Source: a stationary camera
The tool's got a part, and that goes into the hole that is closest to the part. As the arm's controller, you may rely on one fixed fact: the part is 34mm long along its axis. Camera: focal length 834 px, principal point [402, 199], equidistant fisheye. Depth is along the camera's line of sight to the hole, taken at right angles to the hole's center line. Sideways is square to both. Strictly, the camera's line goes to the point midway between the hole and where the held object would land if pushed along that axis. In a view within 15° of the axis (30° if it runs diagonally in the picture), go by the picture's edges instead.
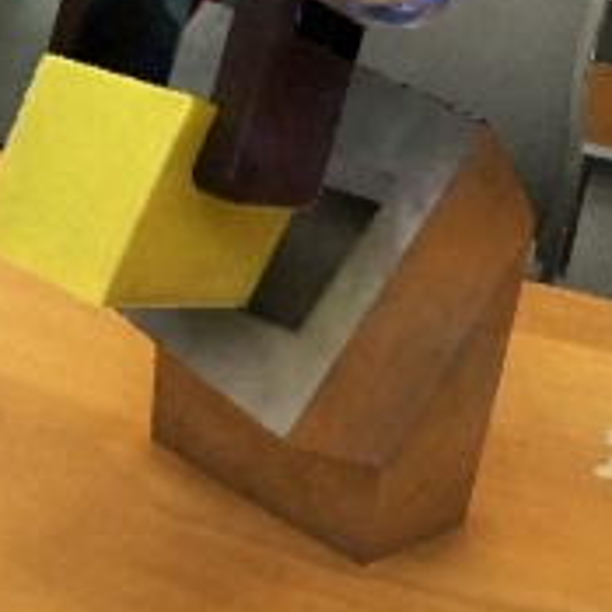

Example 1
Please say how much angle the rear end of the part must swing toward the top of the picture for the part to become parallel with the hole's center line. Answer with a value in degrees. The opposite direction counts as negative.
+15

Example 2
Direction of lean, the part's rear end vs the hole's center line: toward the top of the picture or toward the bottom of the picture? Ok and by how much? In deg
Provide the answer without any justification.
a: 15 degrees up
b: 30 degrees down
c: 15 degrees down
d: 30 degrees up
c

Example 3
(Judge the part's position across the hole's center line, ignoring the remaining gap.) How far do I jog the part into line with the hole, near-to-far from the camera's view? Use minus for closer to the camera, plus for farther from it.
-6.4 mm

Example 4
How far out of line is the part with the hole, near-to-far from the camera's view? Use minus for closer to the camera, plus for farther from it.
+6.4 mm
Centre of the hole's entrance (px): [272, 228]
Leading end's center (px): [215, 205]
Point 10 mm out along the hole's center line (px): [243, 206]
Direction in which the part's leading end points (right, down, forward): [0.37, 0.11, 0.92]
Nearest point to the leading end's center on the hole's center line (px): [251, 212]
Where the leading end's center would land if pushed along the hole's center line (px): [237, 221]
